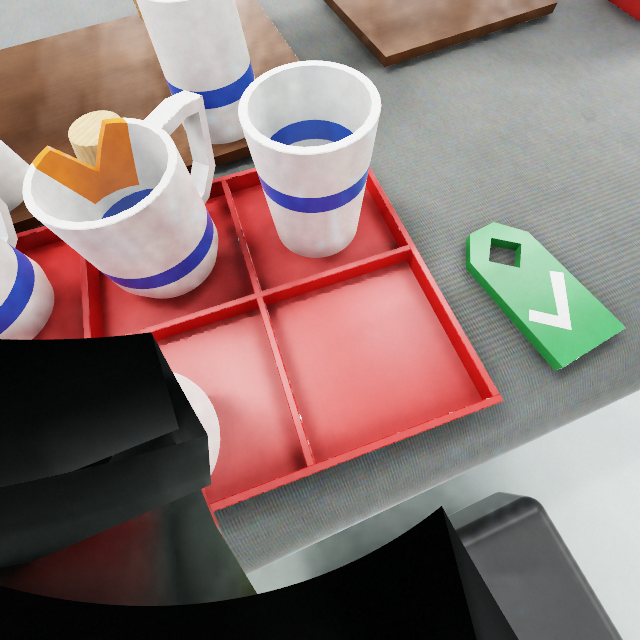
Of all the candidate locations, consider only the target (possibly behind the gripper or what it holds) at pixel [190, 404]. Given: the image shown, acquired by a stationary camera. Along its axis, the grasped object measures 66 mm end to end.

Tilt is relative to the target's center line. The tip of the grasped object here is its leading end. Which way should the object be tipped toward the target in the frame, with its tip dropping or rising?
dropping

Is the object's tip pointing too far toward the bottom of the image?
No

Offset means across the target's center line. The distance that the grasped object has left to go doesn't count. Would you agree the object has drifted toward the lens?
No

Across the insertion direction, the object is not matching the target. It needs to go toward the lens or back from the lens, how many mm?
Toward the lens, 5.3 mm.

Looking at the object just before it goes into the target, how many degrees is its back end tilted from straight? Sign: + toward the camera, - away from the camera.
+9°
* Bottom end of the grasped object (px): (145, 443)
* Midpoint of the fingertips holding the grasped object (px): (64, 439)
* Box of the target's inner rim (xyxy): [90, 297, 307, 545]
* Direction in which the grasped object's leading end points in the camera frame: [-0.07, 0.21, 0.97]
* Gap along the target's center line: 11.9 mm
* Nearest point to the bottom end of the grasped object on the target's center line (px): (177, 399)
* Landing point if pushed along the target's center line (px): (161, 444)
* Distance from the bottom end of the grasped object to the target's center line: 17.8 mm
